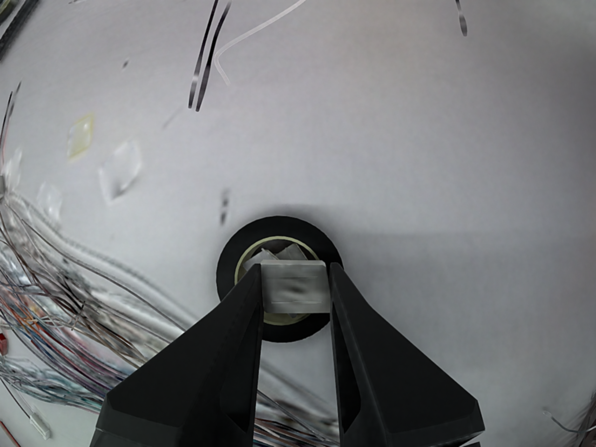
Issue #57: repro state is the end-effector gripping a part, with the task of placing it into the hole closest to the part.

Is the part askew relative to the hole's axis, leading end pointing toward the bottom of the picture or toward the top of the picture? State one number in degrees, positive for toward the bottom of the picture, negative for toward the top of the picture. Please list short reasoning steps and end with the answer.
Leading end at [296, 283]
10 mm back along its center line: [296, 290]
If it were straight, that would be at [296, 287]
The difference has a component of 2.9 px toward the bottom of the picture
At about 2.56 px/mm, that's 2.9 / 2.56 = 1.1 mm
Its tail end leans asin(1.1 / 10) = 6° that way, so its leading end points toward the top of the picture
=> -6
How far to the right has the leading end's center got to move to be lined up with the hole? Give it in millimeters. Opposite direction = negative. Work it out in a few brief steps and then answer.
Leading end at [296, 283], hole at [279, 282]
Gap along the axis ≈ 3.9 mm
Pushed straight in, it lands at [297, 281]
Its miss has a component of 17.9 px to the right
Scale that way ≈ 2.32 px/mm
Offset = 17.9 / 2.32 = 7.7 mm
=> -7.7
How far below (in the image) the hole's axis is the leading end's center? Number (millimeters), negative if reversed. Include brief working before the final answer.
Leading end at [296, 283], hole at [279, 282]
Gap along the axis ≈ 3.9 mm
Pushed straight in, it lands at [297, 281]
Its miss has a component of 0.6 px toward the top of the picture
Scale that way ≈ 2.28 px/mm
Offset = 0.6 / 2.28 = 0.3 mm
=> -0.3
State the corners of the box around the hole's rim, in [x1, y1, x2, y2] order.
[237, 238, 322, 322]
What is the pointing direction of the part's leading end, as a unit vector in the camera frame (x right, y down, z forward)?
[0.03, -0.07, 1.00]
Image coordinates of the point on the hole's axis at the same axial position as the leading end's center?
[278, 283]
